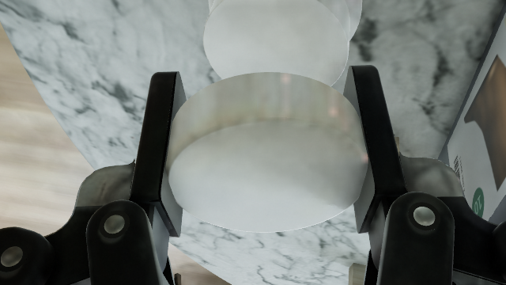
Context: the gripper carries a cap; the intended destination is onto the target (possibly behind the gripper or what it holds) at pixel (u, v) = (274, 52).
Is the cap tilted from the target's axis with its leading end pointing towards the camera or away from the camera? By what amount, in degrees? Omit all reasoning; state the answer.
2° away

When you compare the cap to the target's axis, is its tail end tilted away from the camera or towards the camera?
Towards

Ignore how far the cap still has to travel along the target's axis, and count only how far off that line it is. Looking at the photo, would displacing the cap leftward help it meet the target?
Yes

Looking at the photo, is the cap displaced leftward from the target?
No

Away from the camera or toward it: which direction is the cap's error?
Away from the camera.

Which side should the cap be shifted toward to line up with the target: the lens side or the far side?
the lens side

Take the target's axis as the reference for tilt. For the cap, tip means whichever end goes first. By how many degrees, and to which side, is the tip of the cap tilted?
10° to the left

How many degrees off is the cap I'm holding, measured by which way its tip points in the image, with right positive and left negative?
-10°

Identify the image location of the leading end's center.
(265, 142)

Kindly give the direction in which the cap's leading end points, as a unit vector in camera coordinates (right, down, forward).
[-0.01, -0.78, 0.63]

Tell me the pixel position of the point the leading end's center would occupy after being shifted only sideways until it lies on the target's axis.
(257, 128)

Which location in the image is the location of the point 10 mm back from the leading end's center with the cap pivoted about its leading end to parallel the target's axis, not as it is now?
(259, 175)

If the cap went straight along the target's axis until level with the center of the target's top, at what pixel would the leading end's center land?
(280, 65)
